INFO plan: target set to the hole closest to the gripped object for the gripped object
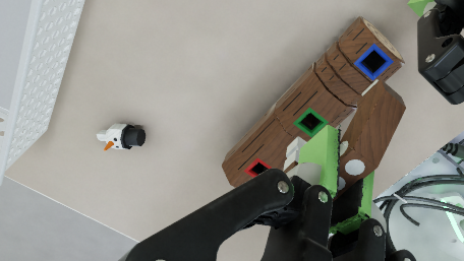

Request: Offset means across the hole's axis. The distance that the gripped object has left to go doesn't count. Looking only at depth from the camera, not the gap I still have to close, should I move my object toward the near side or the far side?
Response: Toward the far side.
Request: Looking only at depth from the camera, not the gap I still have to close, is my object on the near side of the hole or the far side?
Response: It's on the near side.
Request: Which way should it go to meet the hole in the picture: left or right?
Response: Right
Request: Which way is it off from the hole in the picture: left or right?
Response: Left
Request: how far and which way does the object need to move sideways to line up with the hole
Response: 7 mm right
